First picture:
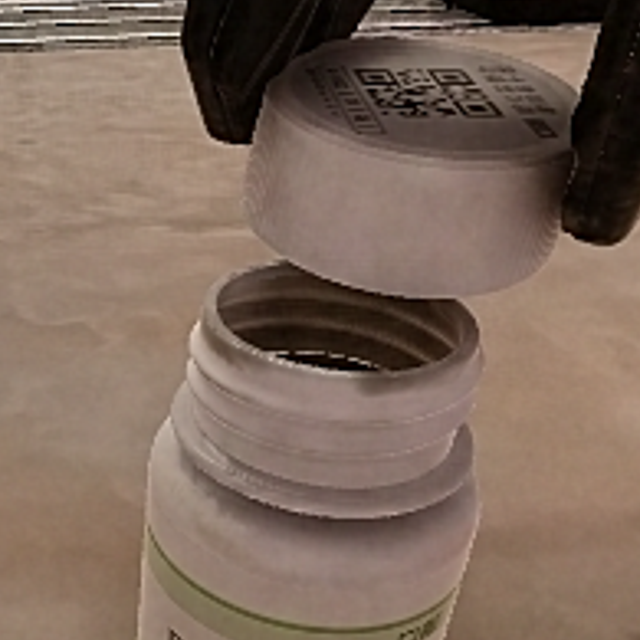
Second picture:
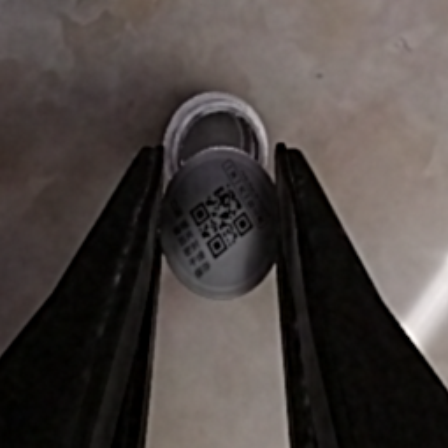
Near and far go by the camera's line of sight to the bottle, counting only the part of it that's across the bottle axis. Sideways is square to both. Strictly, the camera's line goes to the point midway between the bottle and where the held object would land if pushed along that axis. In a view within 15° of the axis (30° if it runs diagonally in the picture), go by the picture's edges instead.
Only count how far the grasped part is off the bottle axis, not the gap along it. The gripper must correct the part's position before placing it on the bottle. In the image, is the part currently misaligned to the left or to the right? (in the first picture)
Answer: To the right
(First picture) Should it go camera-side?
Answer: Yes.
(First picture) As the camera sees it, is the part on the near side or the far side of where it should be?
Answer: the far side
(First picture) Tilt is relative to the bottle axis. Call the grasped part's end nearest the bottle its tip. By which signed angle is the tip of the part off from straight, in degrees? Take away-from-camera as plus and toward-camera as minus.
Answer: +7°
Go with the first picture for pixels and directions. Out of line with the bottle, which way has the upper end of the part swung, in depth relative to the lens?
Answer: Toward the lens
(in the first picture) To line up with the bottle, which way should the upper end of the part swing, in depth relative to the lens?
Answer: Away from the lens
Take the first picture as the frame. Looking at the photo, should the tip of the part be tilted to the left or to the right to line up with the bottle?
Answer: To the right.
